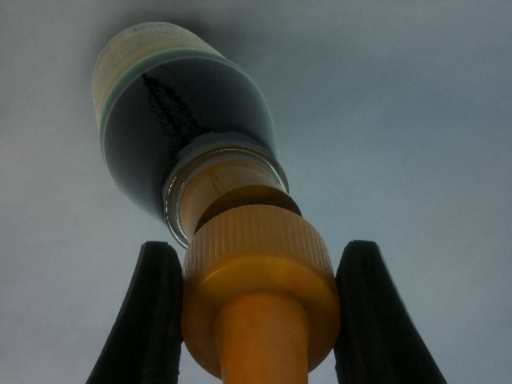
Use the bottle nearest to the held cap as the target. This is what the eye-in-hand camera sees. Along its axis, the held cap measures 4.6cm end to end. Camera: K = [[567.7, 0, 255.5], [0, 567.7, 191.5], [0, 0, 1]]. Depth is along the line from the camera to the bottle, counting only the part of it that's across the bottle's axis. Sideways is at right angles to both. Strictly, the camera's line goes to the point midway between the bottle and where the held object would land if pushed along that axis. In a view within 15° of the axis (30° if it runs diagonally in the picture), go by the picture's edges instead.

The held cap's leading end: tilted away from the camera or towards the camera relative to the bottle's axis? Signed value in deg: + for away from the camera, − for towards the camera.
7.5
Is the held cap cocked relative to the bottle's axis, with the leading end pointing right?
Yes
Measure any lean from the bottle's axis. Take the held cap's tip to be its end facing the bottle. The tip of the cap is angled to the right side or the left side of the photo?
It is angled to the right side.
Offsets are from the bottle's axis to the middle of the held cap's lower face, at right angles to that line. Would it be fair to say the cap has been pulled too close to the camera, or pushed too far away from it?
pushed
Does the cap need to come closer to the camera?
Yes.
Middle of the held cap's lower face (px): (256, 270)
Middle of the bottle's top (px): (249, 238)
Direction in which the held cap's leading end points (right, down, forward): [-0.04, -0.39, 0.92]
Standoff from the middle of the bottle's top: 4.9 mm
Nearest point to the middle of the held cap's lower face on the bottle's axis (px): (256, 249)
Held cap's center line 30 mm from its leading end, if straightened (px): (309, 361)
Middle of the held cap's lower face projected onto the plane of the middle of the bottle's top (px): (250, 258)
